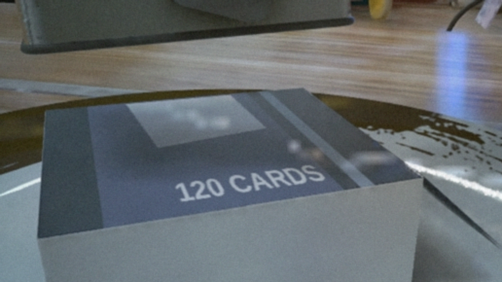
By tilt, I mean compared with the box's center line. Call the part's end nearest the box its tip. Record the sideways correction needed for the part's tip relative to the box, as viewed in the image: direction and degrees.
Left, 3.0°
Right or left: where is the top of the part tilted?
left
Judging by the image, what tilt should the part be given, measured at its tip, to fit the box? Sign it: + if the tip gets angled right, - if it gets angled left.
-3.0°
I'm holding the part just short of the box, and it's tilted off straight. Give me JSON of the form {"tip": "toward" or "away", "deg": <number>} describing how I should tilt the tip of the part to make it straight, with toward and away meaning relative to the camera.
{"tip": "away", "deg": 3.8}
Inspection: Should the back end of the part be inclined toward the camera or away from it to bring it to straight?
The back end should be inclined 3.8° toward the camera.
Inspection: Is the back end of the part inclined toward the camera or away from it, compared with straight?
The back end is inclined 3.8° away from the camera.
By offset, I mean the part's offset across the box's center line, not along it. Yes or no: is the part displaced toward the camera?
No
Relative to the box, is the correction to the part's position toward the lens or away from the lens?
Toward the lens
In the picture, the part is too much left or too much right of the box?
Too much left
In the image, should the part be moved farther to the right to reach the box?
Yes
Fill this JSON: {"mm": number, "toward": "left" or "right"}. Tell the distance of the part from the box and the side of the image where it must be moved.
{"mm": 5.6, "toward": "right"}
